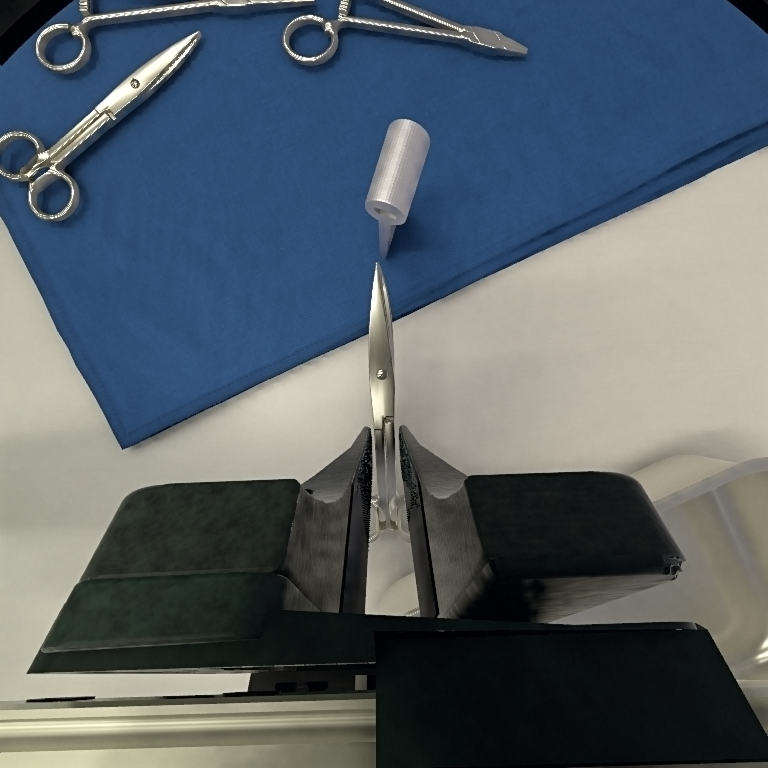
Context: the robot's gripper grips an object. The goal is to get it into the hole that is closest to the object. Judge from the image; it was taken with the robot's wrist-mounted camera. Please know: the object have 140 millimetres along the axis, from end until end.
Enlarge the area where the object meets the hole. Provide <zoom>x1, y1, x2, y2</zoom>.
<zoom>310, 150, 500, 340</zoom>
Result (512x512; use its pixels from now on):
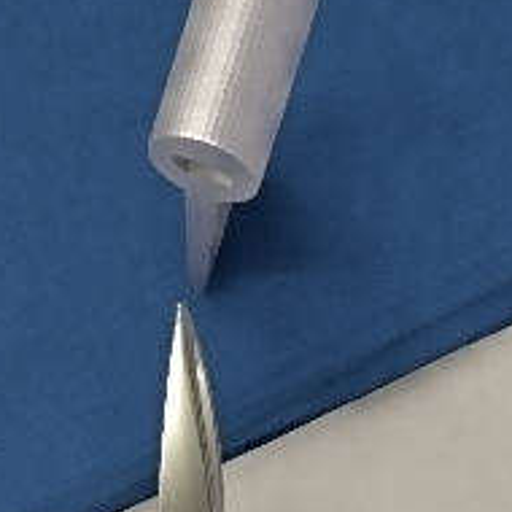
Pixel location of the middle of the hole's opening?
[202, 170]
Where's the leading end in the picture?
[182, 302]
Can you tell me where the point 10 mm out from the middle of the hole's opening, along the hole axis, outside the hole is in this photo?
[182, 235]
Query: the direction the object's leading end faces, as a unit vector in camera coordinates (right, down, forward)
[-0.04, -0.96, -0.27]
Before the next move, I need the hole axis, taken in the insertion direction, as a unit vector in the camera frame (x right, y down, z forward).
[0.31, -0.95, -0.05]
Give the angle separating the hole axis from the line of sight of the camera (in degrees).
66.1°
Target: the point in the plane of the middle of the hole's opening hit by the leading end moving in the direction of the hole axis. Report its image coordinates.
[221, 177]
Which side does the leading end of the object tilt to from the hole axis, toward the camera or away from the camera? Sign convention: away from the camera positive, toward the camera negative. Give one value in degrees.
-10.5
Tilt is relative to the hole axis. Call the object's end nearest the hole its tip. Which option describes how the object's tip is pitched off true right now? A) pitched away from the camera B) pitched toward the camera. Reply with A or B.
B
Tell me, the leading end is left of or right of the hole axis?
Right
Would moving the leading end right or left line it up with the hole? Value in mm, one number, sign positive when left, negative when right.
3
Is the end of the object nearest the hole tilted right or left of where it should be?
left
